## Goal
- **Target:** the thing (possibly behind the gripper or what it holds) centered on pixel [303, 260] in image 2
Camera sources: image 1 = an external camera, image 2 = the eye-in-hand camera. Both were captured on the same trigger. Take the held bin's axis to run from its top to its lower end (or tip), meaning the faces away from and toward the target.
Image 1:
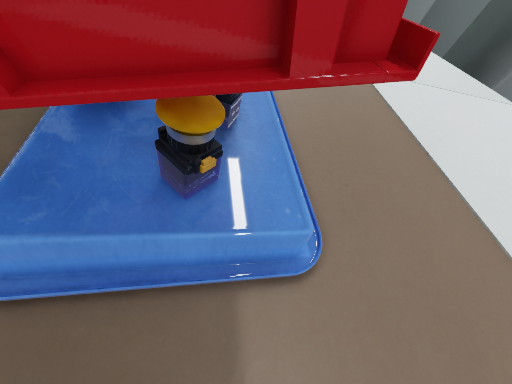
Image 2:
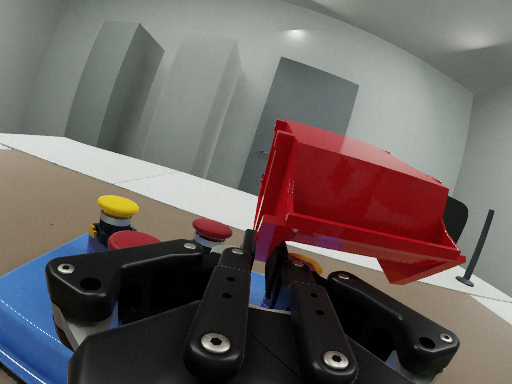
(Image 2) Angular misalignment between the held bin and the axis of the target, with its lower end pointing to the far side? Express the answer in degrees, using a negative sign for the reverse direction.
+14
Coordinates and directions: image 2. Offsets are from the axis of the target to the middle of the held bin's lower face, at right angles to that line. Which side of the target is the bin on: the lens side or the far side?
the far side
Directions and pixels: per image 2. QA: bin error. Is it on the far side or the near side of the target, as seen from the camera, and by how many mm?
Far side, 3 mm
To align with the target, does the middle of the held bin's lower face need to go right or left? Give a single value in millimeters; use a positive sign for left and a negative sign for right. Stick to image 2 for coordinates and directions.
+1
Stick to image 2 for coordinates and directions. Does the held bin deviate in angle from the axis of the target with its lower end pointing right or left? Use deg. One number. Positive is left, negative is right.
0
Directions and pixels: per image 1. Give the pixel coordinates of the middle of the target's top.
(191, 103)
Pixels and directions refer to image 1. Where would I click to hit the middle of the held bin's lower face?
(198, 39)
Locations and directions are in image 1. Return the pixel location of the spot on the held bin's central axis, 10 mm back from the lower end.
(193, 11)
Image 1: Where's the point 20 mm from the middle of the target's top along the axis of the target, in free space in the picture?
(191, 67)
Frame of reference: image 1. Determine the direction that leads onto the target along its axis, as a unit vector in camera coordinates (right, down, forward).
[-0.24, 0.59, 0.77]
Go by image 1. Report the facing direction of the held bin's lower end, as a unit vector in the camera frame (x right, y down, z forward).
[0.00, 0.64, 0.77]
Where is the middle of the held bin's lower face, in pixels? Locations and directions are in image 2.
(318, 225)
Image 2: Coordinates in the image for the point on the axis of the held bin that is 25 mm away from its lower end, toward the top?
(327, 199)
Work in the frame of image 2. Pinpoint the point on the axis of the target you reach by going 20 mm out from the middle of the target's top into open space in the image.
(311, 239)
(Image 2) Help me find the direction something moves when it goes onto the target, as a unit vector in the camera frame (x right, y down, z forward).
[-0.31, 0.94, 0.12]
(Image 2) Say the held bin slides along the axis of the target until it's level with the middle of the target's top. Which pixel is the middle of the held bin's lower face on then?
(304, 259)
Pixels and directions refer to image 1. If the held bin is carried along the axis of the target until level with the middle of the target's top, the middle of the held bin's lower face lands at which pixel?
(196, 105)
